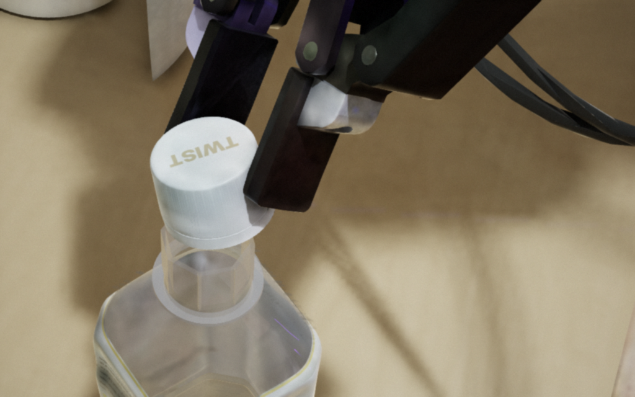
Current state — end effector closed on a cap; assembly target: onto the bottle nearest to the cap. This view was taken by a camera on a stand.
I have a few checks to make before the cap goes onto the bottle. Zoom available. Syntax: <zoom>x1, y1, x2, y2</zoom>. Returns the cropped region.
<zoom>110, 140, 310, 340</zoom>
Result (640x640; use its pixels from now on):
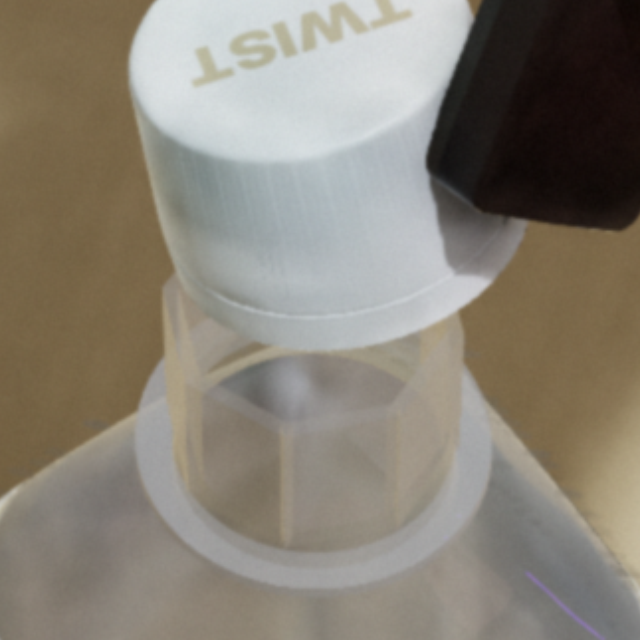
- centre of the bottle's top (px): [313, 311]
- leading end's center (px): [351, 217]
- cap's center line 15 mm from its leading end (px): [316, 92]
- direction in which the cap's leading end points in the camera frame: [0.16, 0.71, 0.69]
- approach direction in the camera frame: [-0.06, 0.59, 0.81]
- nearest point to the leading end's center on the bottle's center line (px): [314, 250]
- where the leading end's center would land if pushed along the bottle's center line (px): [350, 278]

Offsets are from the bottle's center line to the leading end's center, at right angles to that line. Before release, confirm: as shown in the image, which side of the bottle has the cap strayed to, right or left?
Right

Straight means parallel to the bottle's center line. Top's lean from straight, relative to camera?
10° away from the camera.

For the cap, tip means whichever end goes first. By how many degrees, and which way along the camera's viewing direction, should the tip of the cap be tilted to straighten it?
10° away from the camera

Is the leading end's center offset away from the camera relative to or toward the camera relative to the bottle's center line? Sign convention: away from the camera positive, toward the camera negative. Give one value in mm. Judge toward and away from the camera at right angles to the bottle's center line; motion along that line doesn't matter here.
3.6

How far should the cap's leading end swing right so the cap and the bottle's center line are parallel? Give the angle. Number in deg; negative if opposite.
-12
